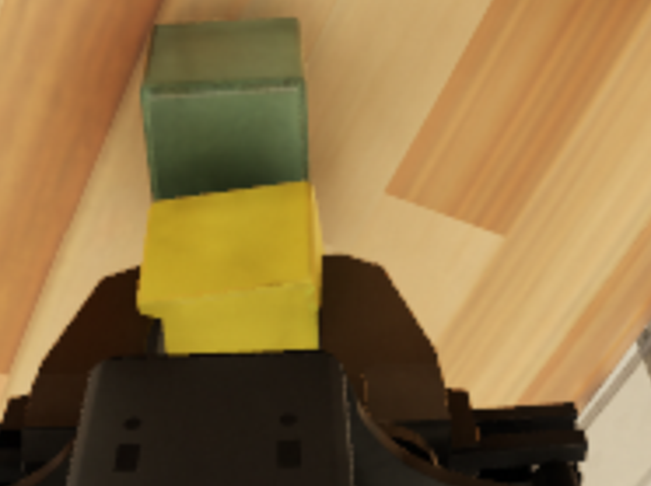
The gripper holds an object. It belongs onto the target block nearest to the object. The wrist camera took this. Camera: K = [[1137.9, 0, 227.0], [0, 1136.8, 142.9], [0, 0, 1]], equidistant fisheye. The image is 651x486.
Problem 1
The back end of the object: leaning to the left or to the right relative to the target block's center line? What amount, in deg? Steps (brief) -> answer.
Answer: Leading end at (243, 253)
20 mm back along its center line: (242, 325)
If it were straight, that would be at (243, 324)
The difference has a component of 0.6 px to the left
At about 5.92 px/mm, that's 0.6 / 5.92 = 0.1 mm
Its back end leans asin(0.1 / 20) = 0° that way
Final answer: 0°

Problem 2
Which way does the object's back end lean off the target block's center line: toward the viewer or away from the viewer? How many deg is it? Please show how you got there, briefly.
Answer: If it were straight, the object would be seen about 37° from end-on
It's seen about 37° from end-on
Its back end leans 37 - 37 = 0°
Final answer: 0°

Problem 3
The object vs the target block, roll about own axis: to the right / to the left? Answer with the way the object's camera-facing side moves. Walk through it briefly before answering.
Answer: Across its leading end, its midline runs from (165, 264) to (323, 243)
Matched to the target block, that would run from (164, 256) to (324, 250)
So it's rolled about 7° to the left
Final answer: left

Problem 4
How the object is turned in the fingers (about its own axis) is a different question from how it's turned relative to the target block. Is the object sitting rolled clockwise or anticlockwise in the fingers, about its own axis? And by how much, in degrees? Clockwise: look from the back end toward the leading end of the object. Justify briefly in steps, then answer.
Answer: Across its leading end, its midline runs from (165, 264) to (323, 243)
Square in the fingers, that would run from (164, 256) to (324, 250)
So it's rolled about 7° anticlockwise
Final answer: 7° anticlockwise

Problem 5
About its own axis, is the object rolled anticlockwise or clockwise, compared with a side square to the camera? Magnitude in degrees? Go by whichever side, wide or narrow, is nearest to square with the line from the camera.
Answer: 11° anticlockwise

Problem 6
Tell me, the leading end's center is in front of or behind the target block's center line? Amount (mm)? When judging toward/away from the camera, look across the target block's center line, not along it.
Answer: 0.2 mm in front

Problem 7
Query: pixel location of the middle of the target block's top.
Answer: (232, 228)

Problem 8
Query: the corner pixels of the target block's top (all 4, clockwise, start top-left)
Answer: (137, 90), (306, 81), (314, 346), (169, 352)

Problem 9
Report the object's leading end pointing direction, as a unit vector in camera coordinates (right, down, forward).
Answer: [0.02, -0.52, 0.85]

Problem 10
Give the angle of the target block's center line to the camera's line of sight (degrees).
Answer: 35

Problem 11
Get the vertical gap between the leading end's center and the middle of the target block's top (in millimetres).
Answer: 8.3

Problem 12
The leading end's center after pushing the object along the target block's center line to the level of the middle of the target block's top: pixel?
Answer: (244, 227)
